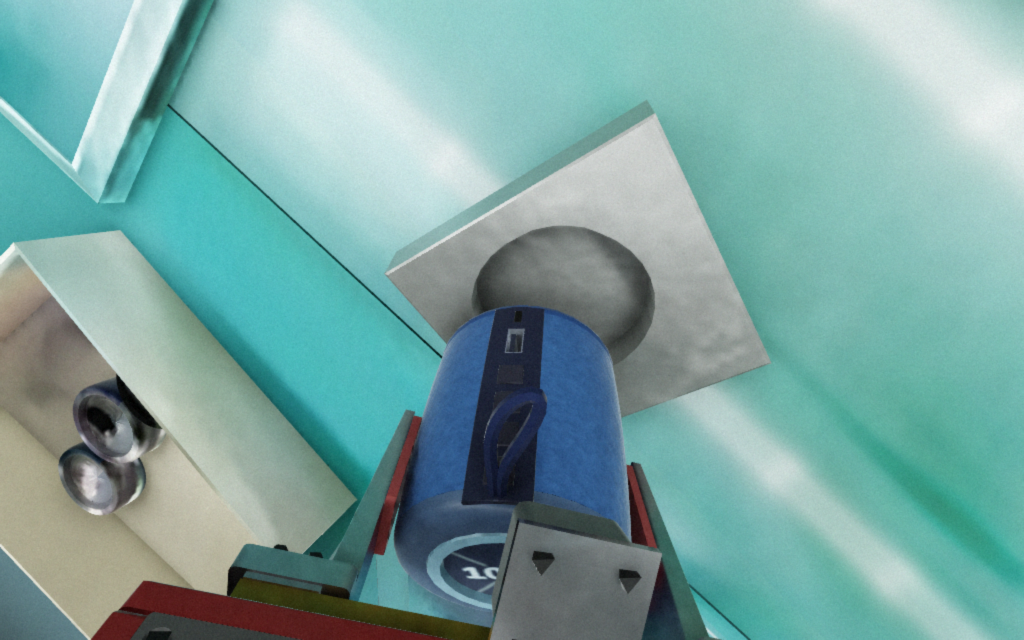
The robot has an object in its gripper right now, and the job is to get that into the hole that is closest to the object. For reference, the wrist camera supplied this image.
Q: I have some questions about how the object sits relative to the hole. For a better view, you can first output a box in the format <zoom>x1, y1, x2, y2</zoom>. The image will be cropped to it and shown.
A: <zoom>340, 250, 730, 640</zoom>
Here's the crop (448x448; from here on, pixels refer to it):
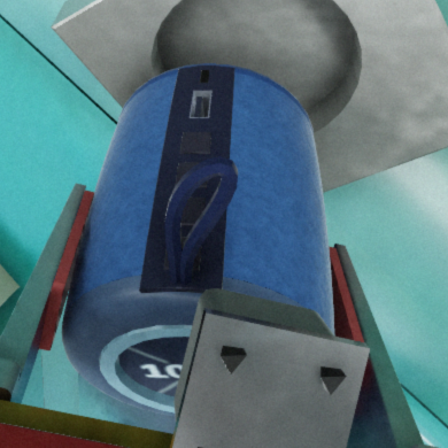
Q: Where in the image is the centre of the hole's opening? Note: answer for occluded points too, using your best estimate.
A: (254, 69)
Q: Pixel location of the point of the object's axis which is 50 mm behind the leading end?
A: (205, 250)
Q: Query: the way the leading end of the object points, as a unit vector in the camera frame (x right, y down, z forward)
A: [0.08, -0.63, 0.77]
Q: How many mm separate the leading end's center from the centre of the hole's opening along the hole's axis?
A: 8.0 mm
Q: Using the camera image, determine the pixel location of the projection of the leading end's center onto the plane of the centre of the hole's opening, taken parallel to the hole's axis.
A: (215, 124)
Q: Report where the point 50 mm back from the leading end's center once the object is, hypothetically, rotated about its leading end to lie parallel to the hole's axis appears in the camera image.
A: (206, 244)
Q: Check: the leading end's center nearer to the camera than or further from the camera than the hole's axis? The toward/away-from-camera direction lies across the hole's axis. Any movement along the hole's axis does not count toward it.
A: further
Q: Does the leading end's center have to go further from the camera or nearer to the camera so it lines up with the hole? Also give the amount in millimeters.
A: nearer, 27.5 mm
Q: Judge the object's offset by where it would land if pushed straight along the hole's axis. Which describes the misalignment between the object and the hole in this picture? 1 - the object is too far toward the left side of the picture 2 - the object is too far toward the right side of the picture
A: 1
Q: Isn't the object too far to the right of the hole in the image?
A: No
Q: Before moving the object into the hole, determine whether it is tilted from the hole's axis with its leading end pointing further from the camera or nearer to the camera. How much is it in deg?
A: nearer, 3.3°
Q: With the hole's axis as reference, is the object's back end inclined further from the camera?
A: yes
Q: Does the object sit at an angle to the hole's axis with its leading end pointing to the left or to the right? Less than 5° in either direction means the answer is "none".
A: none
